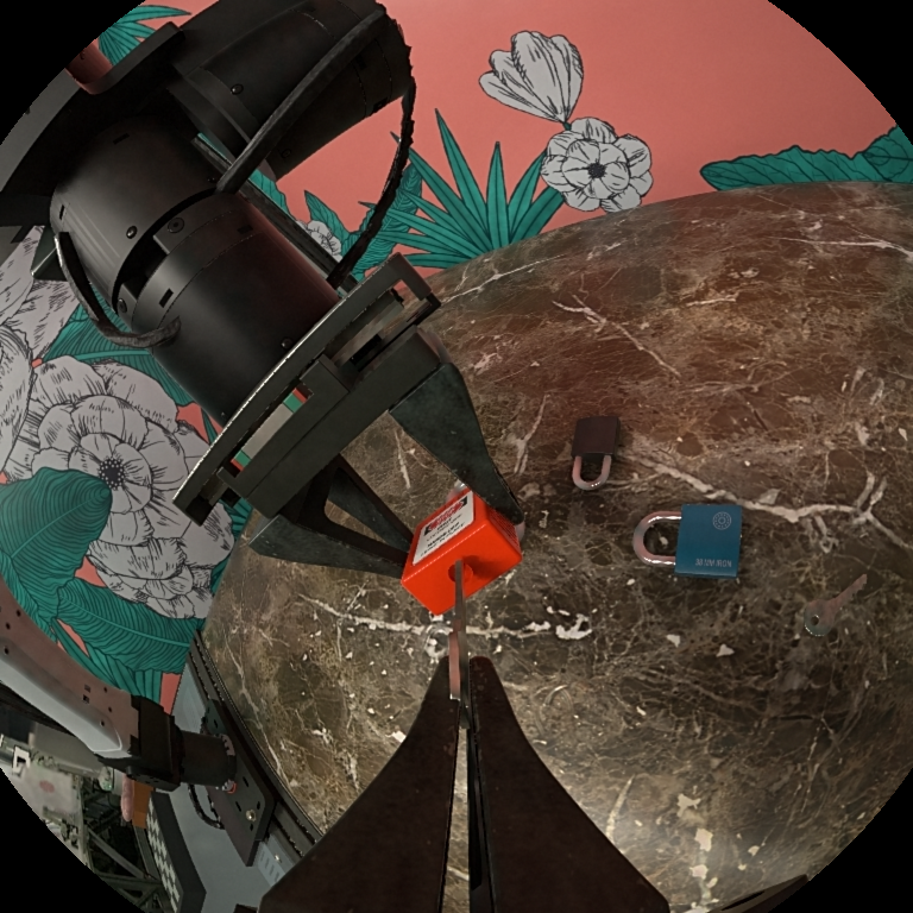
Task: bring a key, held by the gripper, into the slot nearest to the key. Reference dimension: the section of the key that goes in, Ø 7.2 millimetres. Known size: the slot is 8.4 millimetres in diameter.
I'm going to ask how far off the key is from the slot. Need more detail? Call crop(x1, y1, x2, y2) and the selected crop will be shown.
crop(400, 520, 540, 660)
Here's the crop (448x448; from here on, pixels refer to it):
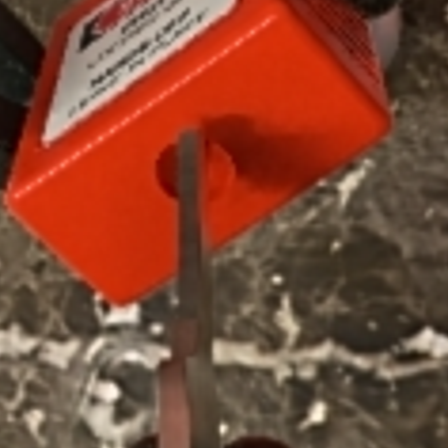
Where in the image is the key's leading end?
(193, 137)
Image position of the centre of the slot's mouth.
(194, 171)
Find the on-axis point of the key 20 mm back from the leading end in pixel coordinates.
(195, 280)
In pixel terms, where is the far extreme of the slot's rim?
(193, 204)
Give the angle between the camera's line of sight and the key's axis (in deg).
40.8
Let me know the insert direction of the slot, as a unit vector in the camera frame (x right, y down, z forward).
[0.03, -0.26, 0.97]
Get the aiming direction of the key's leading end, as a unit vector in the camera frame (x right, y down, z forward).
[0.00, -0.42, 0.91]
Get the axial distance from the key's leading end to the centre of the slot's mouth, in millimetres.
1.3
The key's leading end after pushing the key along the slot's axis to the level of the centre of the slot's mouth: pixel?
(193, 131)
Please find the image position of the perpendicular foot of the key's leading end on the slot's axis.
(194, 178)
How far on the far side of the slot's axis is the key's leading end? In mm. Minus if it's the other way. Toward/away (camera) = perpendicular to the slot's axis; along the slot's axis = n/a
-5.0
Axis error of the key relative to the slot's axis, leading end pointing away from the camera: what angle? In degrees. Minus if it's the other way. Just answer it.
-9.7
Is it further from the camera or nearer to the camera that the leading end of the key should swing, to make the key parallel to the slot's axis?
further
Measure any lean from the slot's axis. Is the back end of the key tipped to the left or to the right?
right
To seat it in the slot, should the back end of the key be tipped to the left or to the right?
left
